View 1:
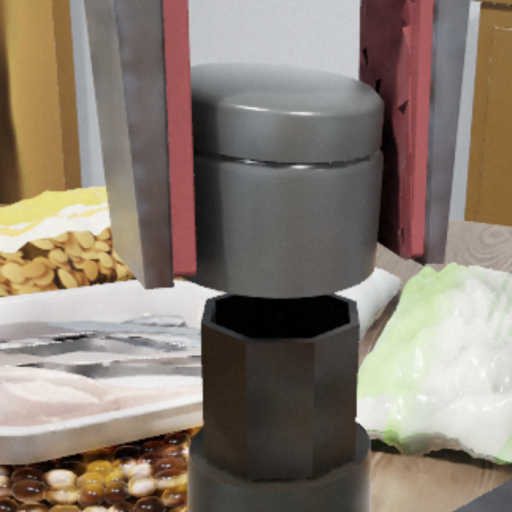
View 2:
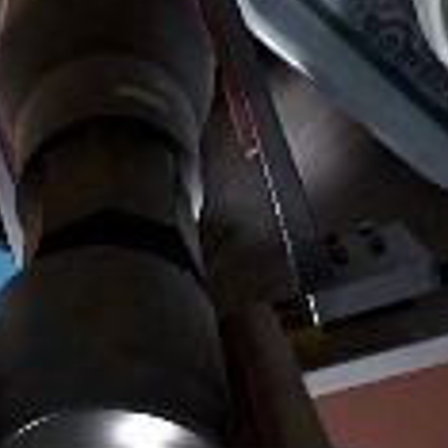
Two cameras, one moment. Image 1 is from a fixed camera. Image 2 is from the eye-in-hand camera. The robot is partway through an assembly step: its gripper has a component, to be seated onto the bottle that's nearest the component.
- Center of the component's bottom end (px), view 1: [272, 257]
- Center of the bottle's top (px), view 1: [282, 311]
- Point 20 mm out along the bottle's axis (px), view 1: [282, 190]
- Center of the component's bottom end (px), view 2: [98, 342]
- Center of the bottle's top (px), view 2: [112, 287]
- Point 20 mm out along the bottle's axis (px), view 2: [116, 379]
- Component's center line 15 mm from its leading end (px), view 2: [102, 423]
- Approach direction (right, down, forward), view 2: [0.03, -0.59, 0.80]
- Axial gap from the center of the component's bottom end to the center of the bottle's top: 10 mm
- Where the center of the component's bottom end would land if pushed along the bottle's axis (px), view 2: [97, 299]
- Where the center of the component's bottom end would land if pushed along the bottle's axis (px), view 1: [272, 317]
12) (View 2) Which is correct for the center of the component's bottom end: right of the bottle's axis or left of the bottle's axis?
Left
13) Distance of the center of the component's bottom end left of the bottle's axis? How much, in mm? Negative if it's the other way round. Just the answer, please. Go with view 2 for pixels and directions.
2
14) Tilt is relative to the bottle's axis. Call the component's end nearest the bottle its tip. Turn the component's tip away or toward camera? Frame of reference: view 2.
away
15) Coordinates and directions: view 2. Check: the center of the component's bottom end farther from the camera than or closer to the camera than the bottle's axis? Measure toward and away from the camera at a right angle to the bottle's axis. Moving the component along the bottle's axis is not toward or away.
Farther
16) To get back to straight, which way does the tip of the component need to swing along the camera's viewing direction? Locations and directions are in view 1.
Toward the camera
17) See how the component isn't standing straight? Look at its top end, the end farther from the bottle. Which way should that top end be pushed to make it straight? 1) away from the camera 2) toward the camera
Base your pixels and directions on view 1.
1
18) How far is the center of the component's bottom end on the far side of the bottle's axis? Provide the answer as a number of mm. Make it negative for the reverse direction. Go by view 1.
-3
